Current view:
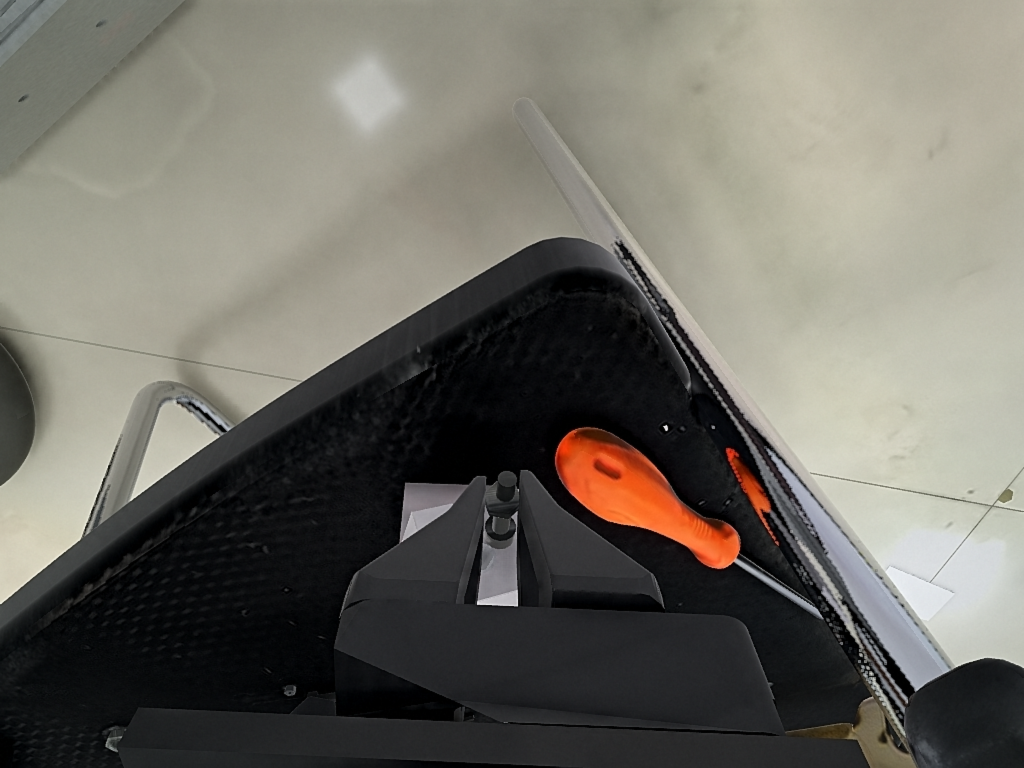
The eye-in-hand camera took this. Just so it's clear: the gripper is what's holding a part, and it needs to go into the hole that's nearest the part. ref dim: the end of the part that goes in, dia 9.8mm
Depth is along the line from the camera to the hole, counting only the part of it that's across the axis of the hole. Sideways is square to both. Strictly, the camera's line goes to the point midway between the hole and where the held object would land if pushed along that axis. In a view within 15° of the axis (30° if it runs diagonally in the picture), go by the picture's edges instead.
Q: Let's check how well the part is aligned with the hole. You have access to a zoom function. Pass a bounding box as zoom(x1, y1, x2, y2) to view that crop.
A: zoom(410, 470, 550, 610)
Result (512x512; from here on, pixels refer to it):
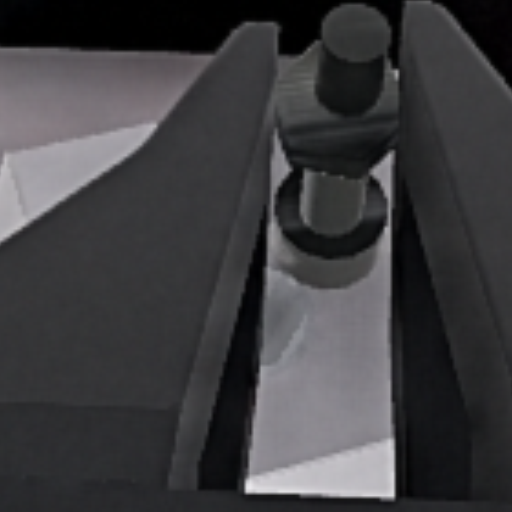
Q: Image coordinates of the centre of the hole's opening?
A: [252, 314]
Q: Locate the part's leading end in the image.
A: [326, 242]
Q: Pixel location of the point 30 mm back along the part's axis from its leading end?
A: [352, 51]
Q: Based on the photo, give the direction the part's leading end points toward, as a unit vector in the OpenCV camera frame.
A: [-0.08, 0.66, 0.75]
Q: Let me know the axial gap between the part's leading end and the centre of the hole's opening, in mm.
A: 21 mm
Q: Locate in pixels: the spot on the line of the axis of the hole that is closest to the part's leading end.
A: [307, 214]
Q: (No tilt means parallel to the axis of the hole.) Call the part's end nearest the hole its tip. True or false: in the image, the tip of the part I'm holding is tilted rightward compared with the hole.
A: True
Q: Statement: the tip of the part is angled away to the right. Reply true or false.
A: true
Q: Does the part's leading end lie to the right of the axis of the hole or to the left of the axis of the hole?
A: Right
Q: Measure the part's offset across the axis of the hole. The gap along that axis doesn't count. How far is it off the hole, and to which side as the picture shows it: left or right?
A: 3 mm to the right
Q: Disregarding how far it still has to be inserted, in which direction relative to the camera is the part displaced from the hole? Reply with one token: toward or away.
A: toward
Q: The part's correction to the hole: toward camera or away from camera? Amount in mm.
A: Away from camera, 1 mm.
